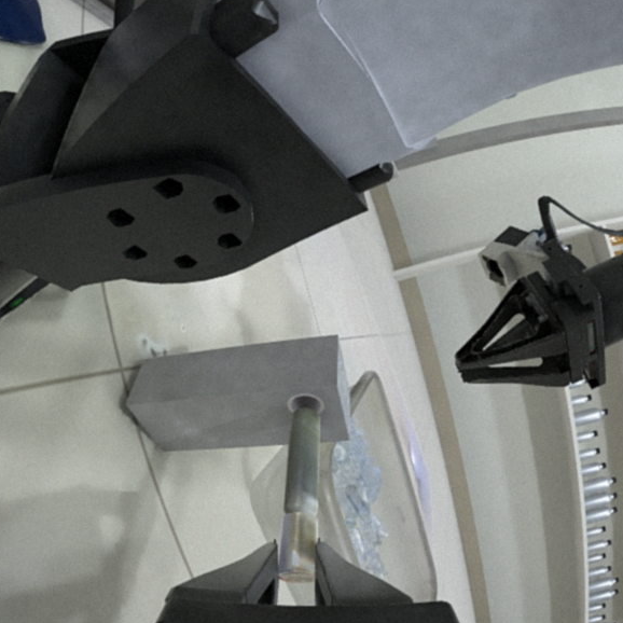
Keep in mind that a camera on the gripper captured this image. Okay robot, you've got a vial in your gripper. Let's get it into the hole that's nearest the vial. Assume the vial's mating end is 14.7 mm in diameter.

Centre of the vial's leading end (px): (305, 416)
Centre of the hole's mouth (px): (305, 405)
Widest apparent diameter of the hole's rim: 31 px
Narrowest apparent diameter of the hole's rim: 19 px
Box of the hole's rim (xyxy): [290, 395, 321, 414]
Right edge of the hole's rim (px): (321, 406)
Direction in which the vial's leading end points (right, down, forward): [0.00, -0.75, 0.66]
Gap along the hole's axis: 5.0 mm
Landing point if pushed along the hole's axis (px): (306, 408)
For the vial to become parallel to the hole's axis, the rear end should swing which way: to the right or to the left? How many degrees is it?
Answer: Left, 1°
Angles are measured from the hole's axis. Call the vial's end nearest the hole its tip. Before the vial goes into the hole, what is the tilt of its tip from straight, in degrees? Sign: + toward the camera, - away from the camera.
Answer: -2°
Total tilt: 2°
